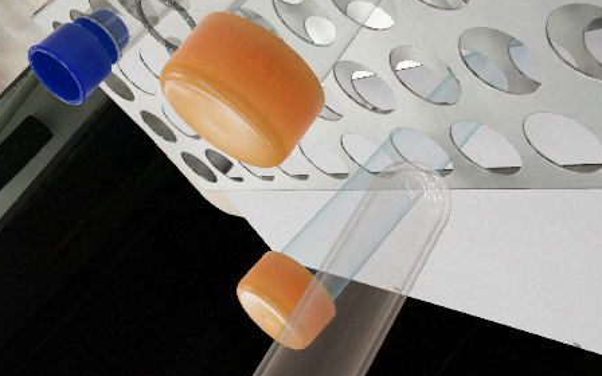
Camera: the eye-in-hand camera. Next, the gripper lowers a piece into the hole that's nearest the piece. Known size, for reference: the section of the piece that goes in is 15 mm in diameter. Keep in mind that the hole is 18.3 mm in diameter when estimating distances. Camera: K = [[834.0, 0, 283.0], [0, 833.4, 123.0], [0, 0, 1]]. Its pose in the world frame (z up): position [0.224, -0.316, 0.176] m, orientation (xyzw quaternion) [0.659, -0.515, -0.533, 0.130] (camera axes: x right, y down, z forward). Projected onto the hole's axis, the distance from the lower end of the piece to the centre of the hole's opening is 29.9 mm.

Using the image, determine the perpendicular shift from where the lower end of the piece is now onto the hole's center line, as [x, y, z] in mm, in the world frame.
[-0.6, 0.3, 0.0]

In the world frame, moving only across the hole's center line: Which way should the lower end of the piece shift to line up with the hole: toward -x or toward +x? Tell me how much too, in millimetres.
-x, 0.6 mm

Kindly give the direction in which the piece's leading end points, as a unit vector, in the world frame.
[-0.12, 0.09, -0.99]

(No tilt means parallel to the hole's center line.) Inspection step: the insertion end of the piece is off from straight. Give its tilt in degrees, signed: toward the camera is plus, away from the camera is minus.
-8°

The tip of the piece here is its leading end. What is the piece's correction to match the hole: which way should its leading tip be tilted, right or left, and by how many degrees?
Right, 3 degrees

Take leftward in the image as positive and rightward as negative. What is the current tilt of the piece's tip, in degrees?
3°

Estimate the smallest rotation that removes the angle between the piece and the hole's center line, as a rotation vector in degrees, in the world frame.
[-5, -7, 0]

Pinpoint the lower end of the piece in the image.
(426, 172)

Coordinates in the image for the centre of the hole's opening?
(499, 62)

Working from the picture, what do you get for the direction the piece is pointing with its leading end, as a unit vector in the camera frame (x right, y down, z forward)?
[0.50, -0.69, 0.52]

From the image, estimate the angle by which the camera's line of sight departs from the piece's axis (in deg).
56 degrees

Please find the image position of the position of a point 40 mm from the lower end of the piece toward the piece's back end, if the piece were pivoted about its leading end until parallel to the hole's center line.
(305, 352)

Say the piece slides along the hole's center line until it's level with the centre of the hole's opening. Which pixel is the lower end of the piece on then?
(501, 60)

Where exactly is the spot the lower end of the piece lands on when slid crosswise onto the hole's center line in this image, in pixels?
(424, 173)
